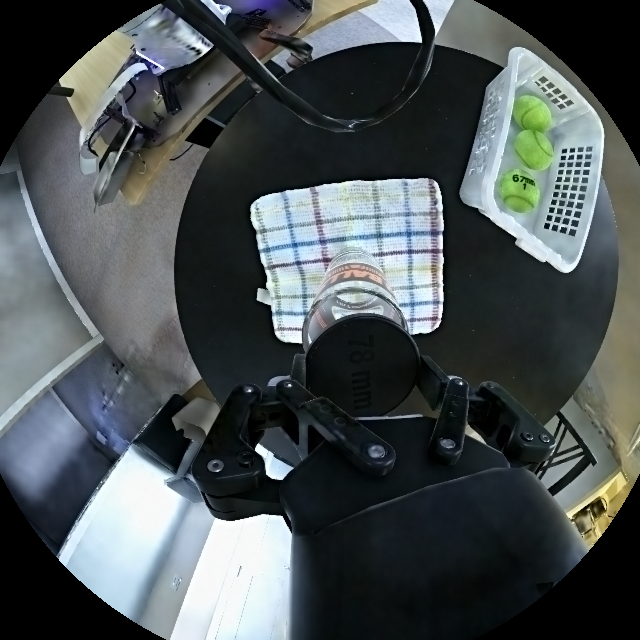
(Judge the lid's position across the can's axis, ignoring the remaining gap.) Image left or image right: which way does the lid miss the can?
Image right
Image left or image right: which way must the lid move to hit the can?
Image left
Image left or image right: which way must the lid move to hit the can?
Image left
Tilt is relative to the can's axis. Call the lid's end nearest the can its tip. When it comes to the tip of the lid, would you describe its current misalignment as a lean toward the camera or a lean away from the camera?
Away
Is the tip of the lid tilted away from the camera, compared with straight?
Yes
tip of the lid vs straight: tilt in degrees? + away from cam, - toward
+9°
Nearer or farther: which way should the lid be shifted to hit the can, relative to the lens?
Nearer
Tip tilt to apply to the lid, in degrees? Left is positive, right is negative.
-9°
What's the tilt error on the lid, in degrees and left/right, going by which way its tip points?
9° left
